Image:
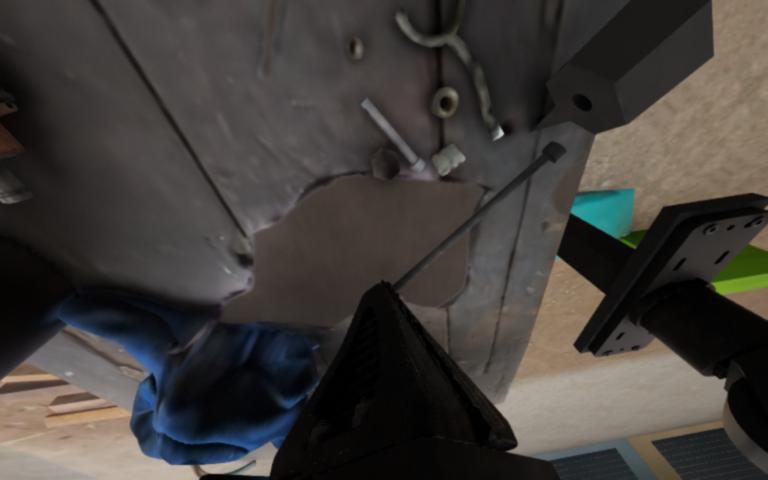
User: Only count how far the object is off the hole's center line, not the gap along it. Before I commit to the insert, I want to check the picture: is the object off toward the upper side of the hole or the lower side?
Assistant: It's off toward the lower side in the picture.

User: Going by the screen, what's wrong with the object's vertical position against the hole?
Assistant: It's low

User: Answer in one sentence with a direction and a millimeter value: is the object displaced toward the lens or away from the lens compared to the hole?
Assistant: It is displaced 3 mm toward the lens.

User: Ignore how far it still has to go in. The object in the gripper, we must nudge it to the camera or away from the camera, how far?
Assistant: Away from the camera, 3 mm.

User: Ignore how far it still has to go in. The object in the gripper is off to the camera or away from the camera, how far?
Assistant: To the camera, 3 mm.
